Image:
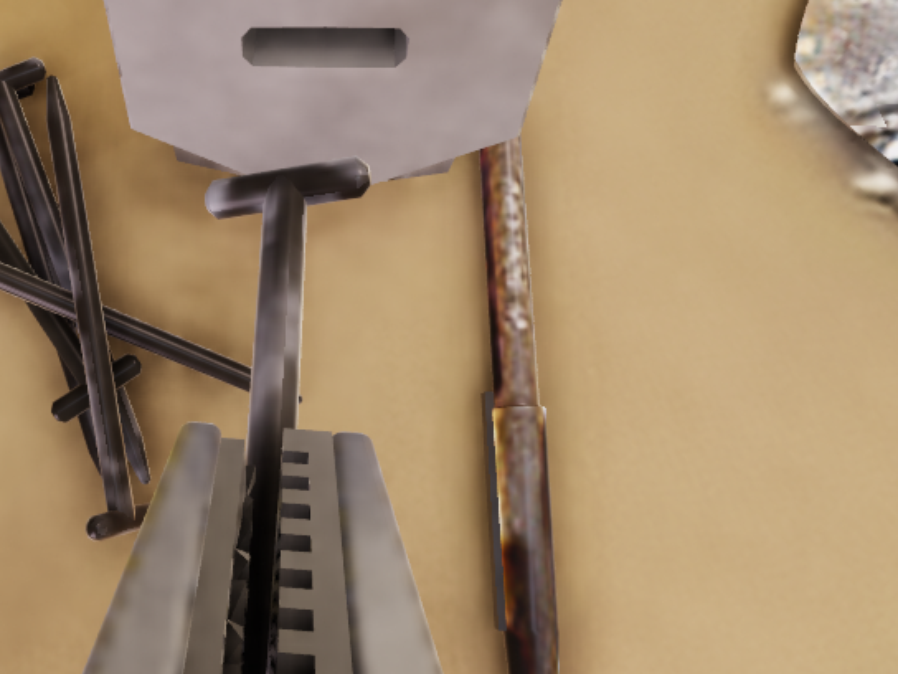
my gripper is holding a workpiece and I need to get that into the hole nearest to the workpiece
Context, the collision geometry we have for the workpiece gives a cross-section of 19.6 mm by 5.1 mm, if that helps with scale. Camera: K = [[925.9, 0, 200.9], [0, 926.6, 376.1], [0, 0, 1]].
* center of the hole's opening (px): (324, 47)
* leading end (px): (286, 173)
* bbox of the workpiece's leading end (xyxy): [203, 146, 372, 197]
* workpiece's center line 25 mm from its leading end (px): (276, 357)
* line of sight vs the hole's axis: 43°
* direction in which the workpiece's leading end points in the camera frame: [0.09, -0.88, 0.46]
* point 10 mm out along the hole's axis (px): (320, 106)
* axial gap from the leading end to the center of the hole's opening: 0.021 m
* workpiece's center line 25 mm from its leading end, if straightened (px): (273, 357)
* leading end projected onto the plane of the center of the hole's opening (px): (296, 46)
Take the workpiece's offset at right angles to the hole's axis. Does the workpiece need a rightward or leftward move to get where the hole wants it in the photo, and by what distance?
Rightward, 4 mm
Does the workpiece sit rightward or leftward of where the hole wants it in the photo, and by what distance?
Leftward, 4 mm
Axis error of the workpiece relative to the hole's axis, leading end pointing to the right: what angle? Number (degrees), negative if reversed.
-1
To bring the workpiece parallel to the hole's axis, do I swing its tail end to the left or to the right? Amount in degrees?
1° left
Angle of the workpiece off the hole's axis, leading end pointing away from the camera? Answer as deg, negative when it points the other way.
0
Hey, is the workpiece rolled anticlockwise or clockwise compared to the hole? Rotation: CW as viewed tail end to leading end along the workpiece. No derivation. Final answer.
anticlockwise
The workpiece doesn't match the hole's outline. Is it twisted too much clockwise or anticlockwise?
anticlockwise
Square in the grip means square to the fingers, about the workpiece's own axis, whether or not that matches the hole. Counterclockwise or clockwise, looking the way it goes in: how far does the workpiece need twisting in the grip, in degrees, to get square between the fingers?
clockwise, 19 degrees
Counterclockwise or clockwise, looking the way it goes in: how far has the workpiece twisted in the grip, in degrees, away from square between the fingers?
counterclockwise, 19 degrees
